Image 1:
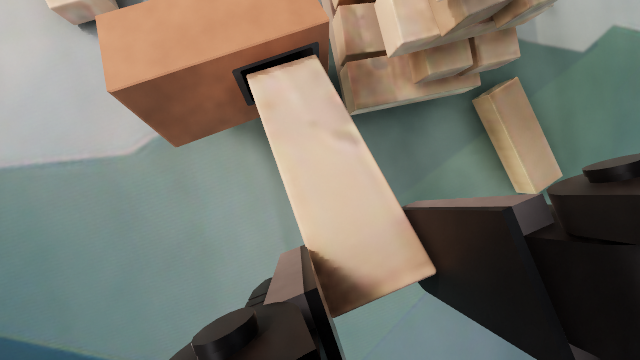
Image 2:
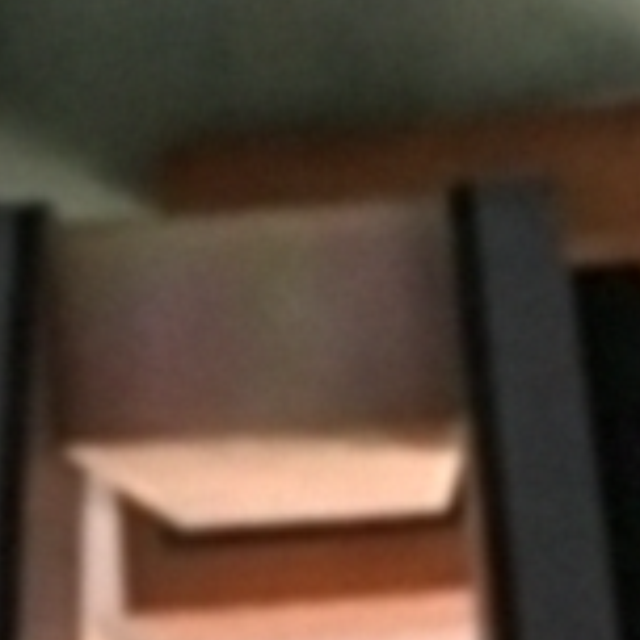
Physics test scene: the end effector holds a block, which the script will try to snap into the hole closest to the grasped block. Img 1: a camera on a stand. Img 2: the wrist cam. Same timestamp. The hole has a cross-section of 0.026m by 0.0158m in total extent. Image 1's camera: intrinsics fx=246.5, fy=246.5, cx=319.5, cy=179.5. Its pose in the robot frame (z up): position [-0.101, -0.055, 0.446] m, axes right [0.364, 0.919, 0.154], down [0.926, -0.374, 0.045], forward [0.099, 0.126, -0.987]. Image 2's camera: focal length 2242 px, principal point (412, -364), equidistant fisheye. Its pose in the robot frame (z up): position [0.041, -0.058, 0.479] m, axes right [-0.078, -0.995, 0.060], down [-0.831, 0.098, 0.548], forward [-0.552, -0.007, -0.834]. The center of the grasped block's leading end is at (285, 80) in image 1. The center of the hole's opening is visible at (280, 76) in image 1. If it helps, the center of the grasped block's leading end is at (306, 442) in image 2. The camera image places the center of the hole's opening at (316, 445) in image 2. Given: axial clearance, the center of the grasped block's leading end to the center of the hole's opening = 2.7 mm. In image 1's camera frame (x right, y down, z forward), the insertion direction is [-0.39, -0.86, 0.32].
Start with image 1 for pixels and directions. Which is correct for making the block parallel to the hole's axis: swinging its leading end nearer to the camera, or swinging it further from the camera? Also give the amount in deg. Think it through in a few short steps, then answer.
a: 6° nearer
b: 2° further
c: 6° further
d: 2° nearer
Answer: Leading end at (285, 80)
50 mm back along its center line: (338, 201)
If it were straight, that would be at (344, 204)
The difference has a component of 3.8 px nearer to the camera
At about 0.73 px/mm, that's 3.8 / 0.73 = 5.2 mm
Its tail end leans asin(5.2 / 50) = 6° that way, so its leading end points further from the camera
So: a
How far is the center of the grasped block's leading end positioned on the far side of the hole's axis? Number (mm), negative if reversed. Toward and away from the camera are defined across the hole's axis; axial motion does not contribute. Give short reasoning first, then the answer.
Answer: Image 1: leading end at (285, 80), hole at (280, 76)
Image 2: leading end at (306, 442), hole at (316, 445)
Let g be the gap along the axis, d the offset away from image 1's camera, and s the offset to the right in image 1
s ≈ 0.7 mm
In image 1 it looks 1.9 mm out along the axis: 0.73 g + 0.68 d = 1.9
In image 2 it looks 0.6 mm out along the axis: 0.21 g + 0.96 d + 0.16 s = 0.6
Solving: g = 2.7 mm, d = -0.1 mm
So: -0.1
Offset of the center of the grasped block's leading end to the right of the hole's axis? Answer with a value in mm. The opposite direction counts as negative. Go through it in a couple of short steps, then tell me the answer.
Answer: Leading end at (285, 80), hole at (280, 76)
Gap along the axis ≈ 2.7 mm
Pushed straight in, it lands at (282, 75)
Its miss has a component of 2.0 px to the right
Scale that way ≈ 2.75 px/mm
Offset = 2.0 / 2.75 = 0.7 mm
So: 0.7
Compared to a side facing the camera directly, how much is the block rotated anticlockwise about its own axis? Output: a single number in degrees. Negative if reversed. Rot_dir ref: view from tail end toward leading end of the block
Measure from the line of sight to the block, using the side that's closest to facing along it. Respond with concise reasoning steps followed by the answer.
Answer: Across its leading end, its midline runs from (251, 90) to (317, 70)
Square to the camera, that would run from (253, 94) to (316, 66)
So it's rolled about 10° clockwise
So: -10
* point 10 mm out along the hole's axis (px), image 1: (290, 96)
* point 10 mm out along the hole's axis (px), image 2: (307, 424)
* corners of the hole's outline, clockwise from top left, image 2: (174, 376), (447, 352), (463, 512), (184, 536)
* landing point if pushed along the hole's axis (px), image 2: (309, 447)
